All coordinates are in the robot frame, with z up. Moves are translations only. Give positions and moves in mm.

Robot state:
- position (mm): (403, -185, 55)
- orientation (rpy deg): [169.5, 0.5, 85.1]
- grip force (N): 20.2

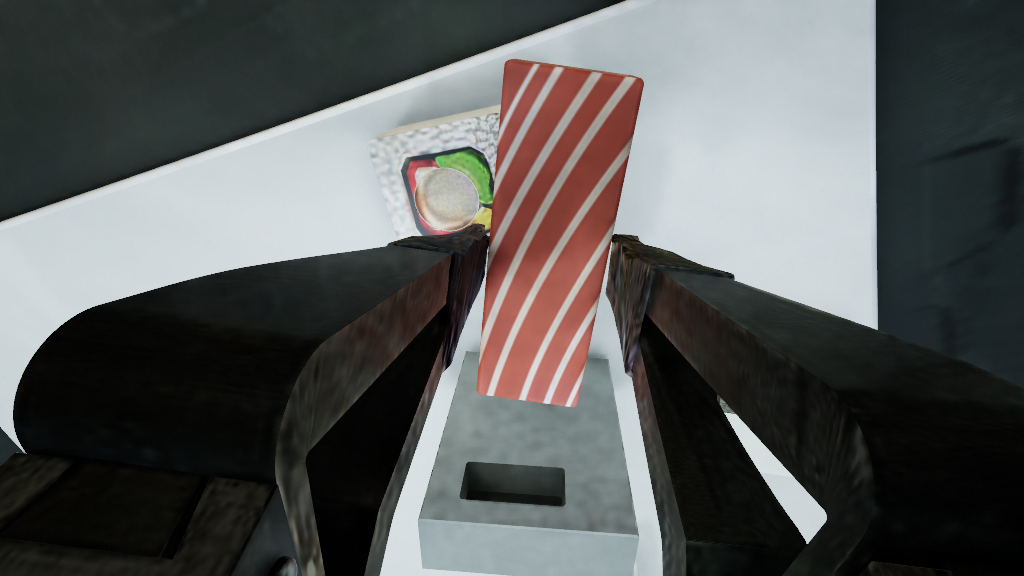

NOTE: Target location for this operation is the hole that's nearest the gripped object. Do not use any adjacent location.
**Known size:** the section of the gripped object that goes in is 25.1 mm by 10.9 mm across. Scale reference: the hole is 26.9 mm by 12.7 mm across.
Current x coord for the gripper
403
